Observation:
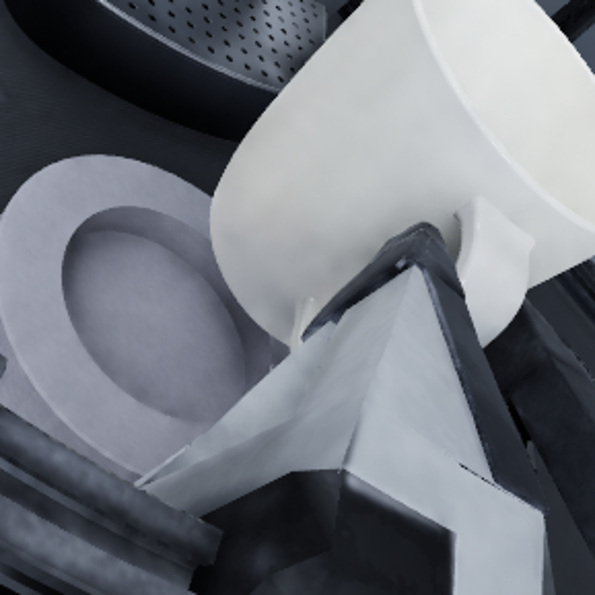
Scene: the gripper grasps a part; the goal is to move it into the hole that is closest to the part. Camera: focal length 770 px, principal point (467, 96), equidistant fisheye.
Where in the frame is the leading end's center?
(297, 258)
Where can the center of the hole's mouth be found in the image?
(172, 308)
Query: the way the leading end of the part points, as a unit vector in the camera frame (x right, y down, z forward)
[-0.73, 0.56, 0.41]
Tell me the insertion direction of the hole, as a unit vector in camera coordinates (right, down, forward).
[-0.71, 0.63, 0.30]
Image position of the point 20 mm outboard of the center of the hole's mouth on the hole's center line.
(210, 272)
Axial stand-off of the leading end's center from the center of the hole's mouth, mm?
33 mm
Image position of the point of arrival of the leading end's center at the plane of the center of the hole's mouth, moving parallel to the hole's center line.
(231, 316)
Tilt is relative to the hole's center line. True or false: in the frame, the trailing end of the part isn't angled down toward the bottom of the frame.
False
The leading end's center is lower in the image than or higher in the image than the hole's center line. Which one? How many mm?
13 mm lower
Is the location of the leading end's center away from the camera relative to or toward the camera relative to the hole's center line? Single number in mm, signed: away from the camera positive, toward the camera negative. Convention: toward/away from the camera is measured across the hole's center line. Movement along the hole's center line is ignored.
17
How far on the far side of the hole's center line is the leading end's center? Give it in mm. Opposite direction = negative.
17
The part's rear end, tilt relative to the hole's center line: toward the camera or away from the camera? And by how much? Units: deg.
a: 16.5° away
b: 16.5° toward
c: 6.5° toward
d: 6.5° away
c
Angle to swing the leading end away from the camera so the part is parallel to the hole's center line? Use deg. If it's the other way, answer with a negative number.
-6.5
